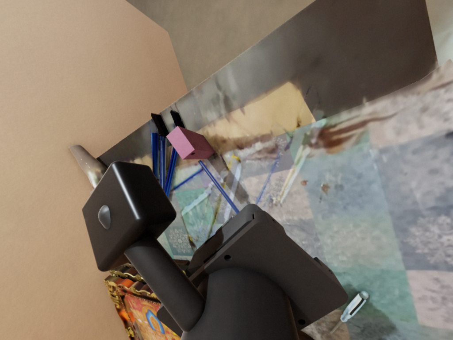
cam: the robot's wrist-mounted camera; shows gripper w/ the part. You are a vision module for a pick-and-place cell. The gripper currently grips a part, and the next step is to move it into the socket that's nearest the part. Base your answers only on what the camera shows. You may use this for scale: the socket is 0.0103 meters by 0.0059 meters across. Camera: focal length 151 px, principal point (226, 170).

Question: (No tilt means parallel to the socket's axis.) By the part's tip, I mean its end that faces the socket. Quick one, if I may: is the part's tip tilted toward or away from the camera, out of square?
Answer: Away
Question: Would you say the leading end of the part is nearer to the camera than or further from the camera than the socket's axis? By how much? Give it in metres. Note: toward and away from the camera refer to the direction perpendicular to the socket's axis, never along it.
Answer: Can't tell exactly from this view: somewhere between 0.0050 m further and 0.0280 m further. I'd look again from closer, or from another side.
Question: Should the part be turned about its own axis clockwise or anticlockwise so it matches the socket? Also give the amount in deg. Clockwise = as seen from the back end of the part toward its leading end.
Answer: Hard to tell from this view: somewhere between 57° clockwise and 23° anticlockwise. A closer look or another angle would help.
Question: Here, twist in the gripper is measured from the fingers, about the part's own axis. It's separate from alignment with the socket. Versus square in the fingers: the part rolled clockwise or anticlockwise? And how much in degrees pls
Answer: Hard to tell from this view: probably between 43° clockwise and 37° anticlockwise. A closer look or another angle would help.
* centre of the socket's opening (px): (192, 153)
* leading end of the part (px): (200, 161)
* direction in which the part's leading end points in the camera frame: [-0.57, -0.69, 0.45]
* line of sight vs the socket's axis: 74°
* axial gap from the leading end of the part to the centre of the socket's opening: 0.0147 m
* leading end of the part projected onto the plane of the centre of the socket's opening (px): (194, 154)
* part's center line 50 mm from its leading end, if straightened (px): (219, 188)
